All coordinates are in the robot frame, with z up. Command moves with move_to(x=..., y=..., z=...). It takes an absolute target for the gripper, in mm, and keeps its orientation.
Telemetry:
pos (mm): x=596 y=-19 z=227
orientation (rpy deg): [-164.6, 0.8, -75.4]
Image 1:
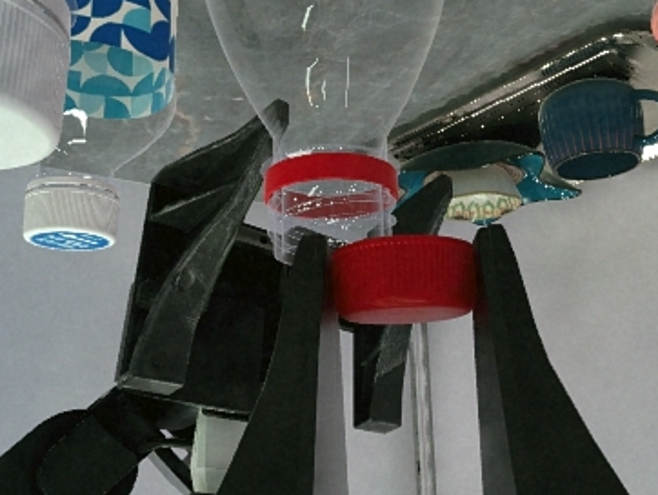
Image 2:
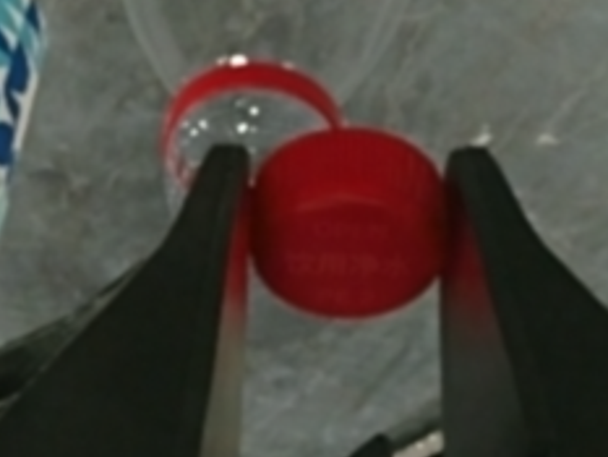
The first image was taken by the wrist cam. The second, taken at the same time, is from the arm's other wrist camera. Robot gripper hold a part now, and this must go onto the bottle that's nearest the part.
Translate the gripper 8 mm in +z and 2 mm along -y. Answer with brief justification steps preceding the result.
Now at x=596 y=-19 z=227
Move by x=0 y=-2 z=8
x: 596 + 0 = 596
y: -19 - 2 = -21
z: 227 + 8 = 235
=> move_to(x=596, y=-21, z=235)
